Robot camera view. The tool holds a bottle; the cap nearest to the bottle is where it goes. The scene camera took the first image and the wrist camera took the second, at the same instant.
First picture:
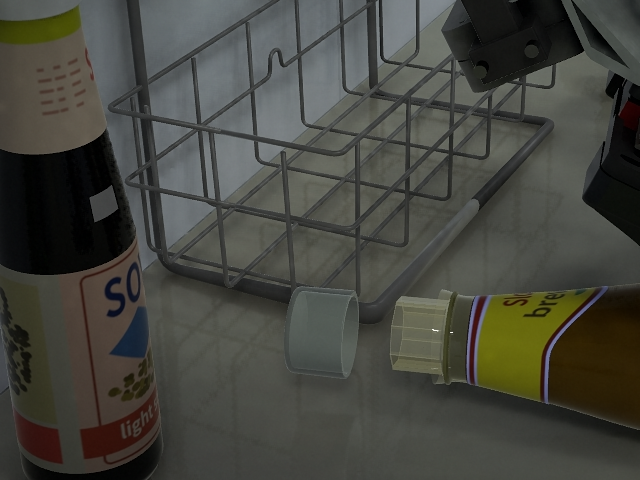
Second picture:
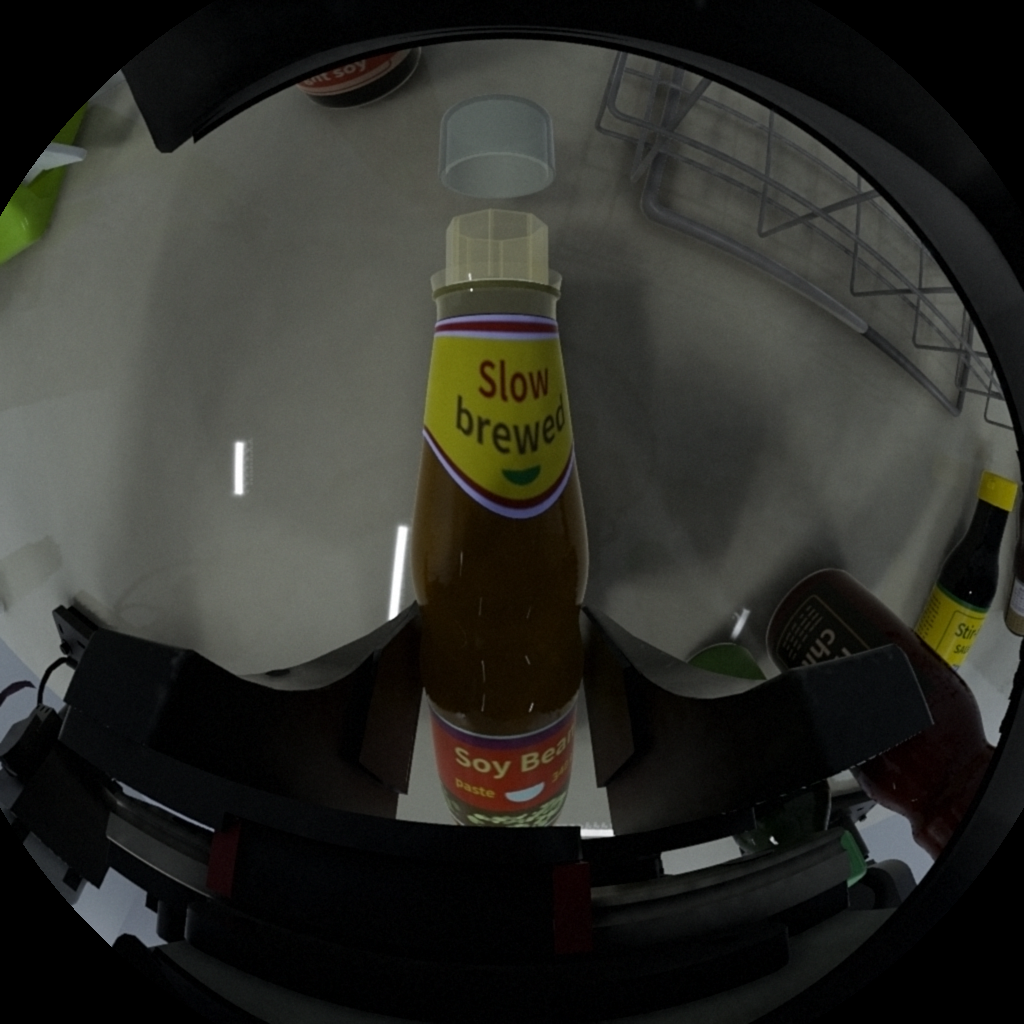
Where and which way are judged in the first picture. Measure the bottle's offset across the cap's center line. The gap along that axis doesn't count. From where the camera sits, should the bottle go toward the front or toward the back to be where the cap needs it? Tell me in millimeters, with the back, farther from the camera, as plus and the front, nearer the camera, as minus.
+2 mm
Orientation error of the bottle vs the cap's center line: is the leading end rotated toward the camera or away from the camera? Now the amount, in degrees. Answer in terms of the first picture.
away, 1 degree
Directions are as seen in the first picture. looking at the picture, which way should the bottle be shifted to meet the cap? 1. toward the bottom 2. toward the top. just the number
1
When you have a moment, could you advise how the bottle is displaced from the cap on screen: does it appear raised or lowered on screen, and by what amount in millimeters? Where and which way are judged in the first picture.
Raised, 2 mm
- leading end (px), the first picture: (396, 332)
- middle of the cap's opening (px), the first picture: (350, 334)
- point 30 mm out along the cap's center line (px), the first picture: (433, 342)
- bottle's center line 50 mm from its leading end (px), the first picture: (538, 345)
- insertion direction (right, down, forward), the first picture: [-0.97, -0.08, 0.21]
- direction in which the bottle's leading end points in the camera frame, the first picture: [-0.97, -0.08, 0.23]
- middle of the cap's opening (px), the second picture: (496, 177)
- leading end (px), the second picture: (496, 226)
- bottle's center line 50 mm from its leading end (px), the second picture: (497, 409)
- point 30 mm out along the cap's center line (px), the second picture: (498, 274)
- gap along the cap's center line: 17 mm
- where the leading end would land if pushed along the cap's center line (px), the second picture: (496, 173)
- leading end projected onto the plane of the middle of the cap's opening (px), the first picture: (349, 328)
